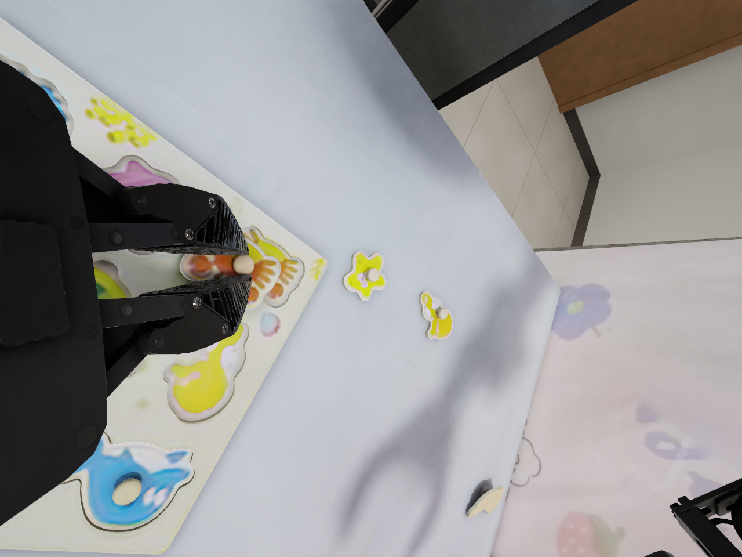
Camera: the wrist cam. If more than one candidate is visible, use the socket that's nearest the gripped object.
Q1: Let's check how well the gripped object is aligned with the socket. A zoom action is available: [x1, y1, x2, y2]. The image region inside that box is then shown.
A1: [50, 70, 400, 420]
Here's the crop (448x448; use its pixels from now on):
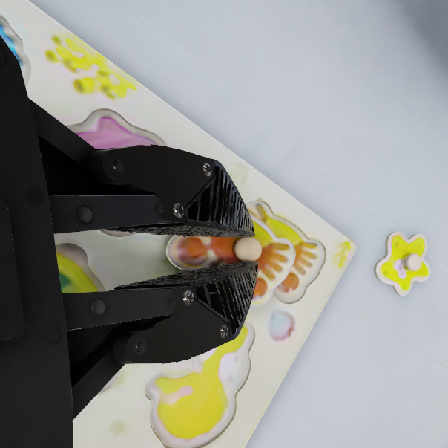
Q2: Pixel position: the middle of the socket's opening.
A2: (275, 254)
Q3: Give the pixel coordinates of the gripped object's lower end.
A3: (236, 252)
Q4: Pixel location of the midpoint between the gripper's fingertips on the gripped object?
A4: (247, 249)
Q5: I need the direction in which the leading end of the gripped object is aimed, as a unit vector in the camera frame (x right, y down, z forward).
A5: [-0.69, -0.02, 0.72]
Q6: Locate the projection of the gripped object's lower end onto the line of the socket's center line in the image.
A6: (281, 254)
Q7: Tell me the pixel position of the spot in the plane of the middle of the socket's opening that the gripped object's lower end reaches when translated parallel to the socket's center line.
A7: (231, 252)
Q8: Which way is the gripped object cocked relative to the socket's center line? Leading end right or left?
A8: Left
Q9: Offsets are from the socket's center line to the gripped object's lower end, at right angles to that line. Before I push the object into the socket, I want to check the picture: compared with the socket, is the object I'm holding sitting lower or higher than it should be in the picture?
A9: higher
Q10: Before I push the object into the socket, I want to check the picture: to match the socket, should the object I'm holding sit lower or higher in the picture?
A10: lower
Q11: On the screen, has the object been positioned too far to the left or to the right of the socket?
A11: It has been positioned too far to the left.
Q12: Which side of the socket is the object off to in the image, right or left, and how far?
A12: Left, 24.1 mm
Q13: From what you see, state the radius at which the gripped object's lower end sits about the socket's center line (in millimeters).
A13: 24.1
